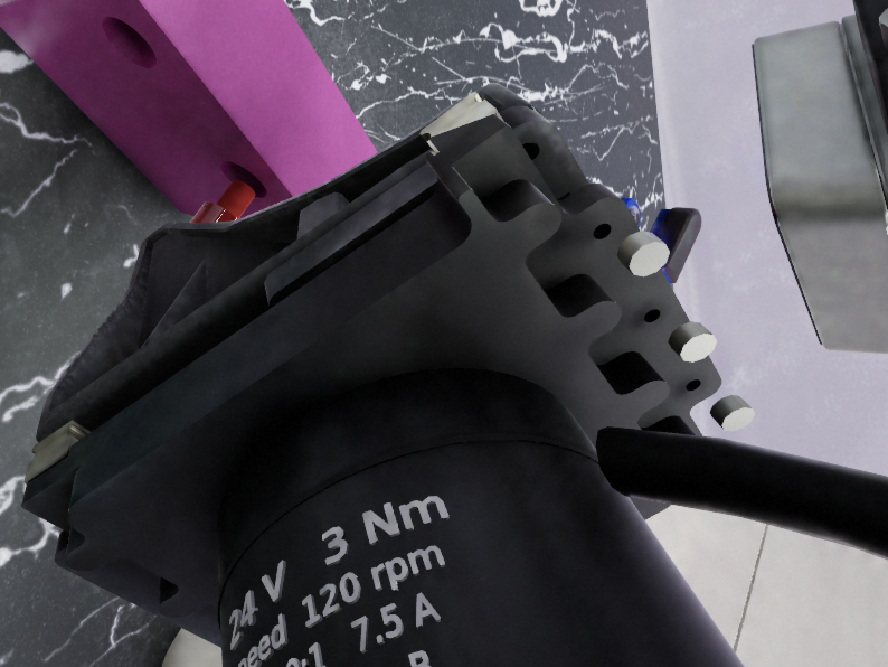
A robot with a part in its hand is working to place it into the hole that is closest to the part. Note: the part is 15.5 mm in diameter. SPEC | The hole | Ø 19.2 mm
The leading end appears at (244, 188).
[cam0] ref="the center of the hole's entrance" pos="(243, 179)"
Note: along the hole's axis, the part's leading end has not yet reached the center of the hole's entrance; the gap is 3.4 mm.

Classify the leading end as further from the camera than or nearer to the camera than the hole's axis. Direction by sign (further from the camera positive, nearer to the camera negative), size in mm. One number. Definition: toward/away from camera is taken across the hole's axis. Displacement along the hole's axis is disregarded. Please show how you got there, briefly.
Leading end at (244, 188), hole at (243, 179)
Gap along the axis ≈ 3.4 mm
Pushed straight in, it lands at (249, 180)
Its miss has a component of 3.5 px nearer to the camera
Scale that way ≈ 1.01 px/mm
Offset = 3.5 / 1.01 = 3.5 mm
=> -3.5
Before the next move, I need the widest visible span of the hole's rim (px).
57 px
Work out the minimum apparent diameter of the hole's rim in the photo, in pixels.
19 px
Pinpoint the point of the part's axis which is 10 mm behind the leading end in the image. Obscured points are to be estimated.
(227, 211)
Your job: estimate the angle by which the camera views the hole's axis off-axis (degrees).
70°
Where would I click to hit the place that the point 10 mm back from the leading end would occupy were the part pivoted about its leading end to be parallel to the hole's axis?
(226, 211)
